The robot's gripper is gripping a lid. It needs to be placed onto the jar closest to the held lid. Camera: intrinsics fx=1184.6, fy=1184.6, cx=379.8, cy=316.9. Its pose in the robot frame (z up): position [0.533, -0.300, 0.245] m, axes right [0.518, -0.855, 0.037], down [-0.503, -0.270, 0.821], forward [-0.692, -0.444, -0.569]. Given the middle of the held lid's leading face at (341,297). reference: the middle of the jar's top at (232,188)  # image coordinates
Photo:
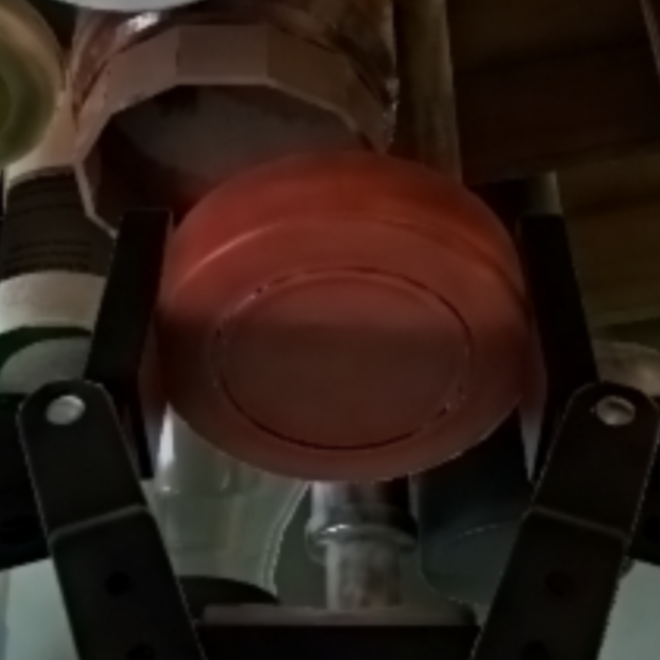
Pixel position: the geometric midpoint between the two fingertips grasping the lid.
(344,244)
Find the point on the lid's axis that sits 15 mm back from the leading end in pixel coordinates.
(342,368)
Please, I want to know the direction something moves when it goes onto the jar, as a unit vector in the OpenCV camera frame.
[-0.04, -0.82, 0.57]
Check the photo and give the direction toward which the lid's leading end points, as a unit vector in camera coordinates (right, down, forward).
[-0.03, -0.69, 0.73]
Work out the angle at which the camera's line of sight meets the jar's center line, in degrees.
49 deg
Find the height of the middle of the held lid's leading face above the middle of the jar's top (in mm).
18 mm
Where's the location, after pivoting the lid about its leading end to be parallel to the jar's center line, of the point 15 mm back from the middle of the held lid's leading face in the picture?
(343,381)
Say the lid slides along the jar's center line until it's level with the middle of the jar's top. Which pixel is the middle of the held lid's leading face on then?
(339,208)
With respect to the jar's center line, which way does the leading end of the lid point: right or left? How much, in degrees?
Right, 1 deg
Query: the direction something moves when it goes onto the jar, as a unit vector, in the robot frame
[0.00, 0.00, -1.00]
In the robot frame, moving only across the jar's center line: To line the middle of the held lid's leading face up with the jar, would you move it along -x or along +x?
-x
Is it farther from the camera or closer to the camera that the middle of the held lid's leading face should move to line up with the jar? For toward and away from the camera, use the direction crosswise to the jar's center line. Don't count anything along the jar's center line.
Closer
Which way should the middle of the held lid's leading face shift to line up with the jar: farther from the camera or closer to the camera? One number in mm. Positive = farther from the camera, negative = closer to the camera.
-4
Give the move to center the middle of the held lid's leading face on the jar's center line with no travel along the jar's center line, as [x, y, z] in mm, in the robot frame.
[-3.9, 17.3, 0.0]
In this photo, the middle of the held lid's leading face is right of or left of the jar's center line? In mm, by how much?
Right, 17 mm
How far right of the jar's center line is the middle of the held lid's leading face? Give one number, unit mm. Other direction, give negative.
+17
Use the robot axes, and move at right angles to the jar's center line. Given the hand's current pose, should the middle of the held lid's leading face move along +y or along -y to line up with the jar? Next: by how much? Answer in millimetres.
+y, 17 mm
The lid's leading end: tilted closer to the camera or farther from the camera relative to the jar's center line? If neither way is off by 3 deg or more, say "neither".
Farther
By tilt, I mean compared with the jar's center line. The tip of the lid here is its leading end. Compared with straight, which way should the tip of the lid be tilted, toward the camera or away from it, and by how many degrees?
Toward the camera, 12°
